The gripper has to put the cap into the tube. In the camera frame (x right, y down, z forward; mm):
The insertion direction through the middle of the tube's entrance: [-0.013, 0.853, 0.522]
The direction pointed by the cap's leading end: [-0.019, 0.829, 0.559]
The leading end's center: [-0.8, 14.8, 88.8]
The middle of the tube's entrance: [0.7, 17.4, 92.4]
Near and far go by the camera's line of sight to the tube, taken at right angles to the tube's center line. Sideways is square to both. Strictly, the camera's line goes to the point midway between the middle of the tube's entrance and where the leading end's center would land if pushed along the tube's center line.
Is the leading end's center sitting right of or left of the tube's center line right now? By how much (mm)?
left, 1.5 mm

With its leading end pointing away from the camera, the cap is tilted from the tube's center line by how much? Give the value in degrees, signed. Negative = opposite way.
3

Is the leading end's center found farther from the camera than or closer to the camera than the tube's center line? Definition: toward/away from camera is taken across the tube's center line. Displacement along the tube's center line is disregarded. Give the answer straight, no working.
closer
